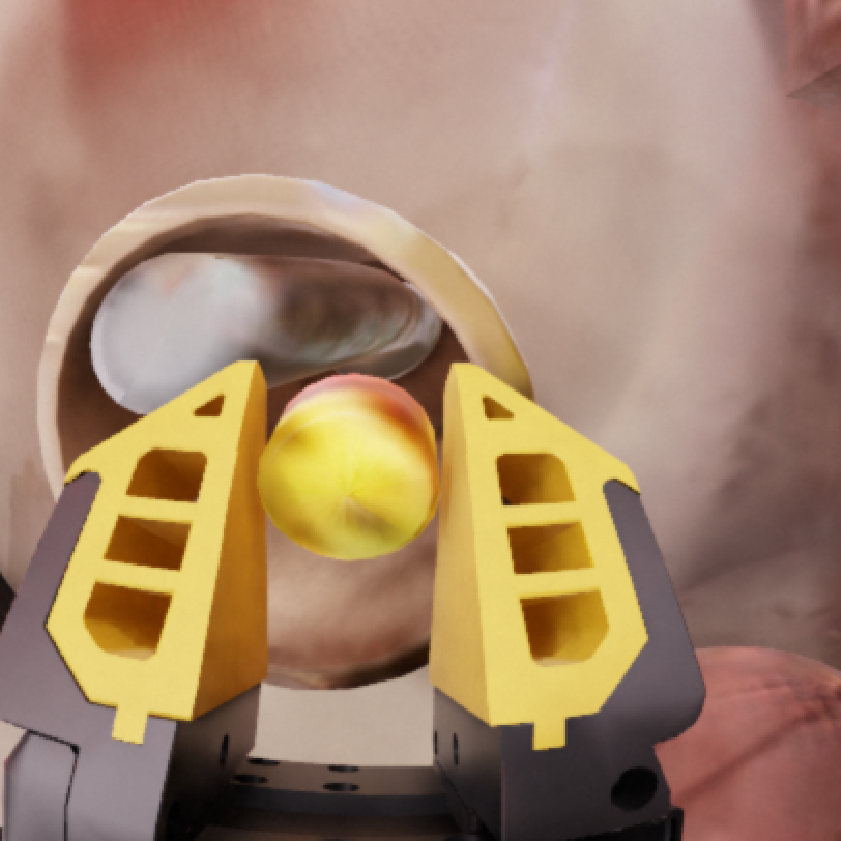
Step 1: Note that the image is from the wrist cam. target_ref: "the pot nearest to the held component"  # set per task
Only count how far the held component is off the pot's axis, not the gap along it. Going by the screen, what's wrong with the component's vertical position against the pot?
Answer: It's high
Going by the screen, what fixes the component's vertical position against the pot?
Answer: Bring it lower
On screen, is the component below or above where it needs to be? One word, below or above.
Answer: above
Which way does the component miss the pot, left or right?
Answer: right
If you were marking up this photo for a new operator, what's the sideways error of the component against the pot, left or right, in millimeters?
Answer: Right, 27.2 mm
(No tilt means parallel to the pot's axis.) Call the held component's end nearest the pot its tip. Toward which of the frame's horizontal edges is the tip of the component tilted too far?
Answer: Toward the top edge
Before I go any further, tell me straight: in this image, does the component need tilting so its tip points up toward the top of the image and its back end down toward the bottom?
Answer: No
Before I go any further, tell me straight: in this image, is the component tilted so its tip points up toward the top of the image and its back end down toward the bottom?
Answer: Yes
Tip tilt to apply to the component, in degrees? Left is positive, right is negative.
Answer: -10°
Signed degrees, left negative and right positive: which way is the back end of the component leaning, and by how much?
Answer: +10°
